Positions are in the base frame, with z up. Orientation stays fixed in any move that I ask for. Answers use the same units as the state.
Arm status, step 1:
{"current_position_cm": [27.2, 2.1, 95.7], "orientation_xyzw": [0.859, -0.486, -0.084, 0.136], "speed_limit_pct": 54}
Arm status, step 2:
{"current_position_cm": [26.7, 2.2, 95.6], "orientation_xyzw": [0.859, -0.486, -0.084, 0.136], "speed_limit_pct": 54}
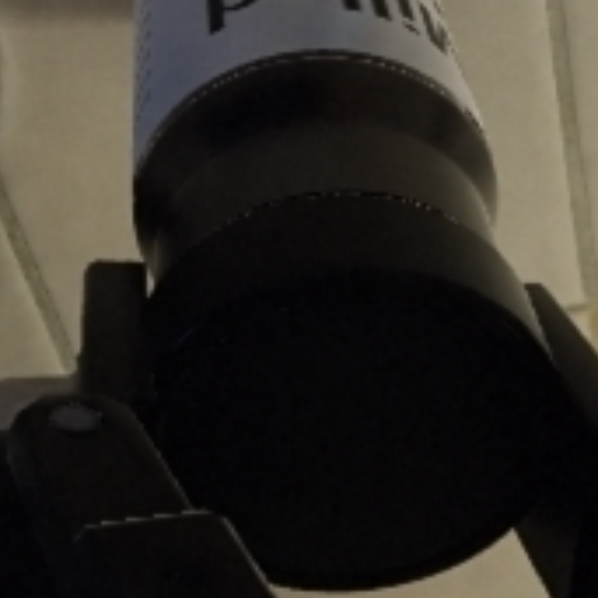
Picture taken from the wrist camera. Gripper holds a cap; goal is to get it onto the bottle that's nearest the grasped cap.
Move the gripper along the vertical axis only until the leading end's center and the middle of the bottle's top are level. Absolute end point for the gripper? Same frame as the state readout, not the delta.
[26.7, 2.2, 95.4]

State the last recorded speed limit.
54%
